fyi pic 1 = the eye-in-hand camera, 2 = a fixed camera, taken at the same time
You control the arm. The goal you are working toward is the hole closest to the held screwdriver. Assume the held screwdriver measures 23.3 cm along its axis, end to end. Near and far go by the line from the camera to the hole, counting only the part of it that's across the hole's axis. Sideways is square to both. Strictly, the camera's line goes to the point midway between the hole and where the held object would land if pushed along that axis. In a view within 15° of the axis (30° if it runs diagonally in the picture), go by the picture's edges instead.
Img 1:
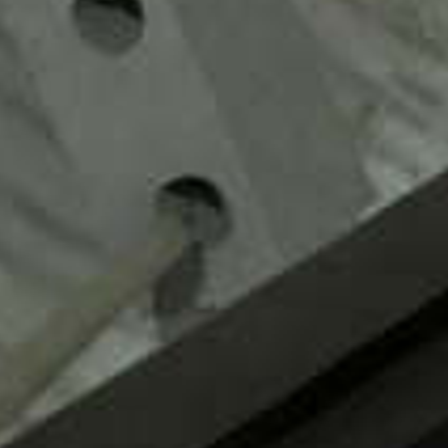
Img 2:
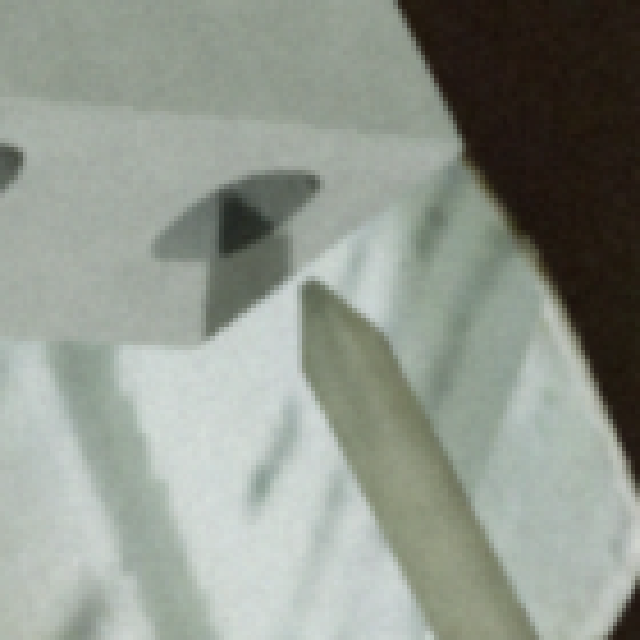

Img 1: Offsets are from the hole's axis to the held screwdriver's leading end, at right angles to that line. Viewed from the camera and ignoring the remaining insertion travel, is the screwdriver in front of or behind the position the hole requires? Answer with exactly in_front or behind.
in_front
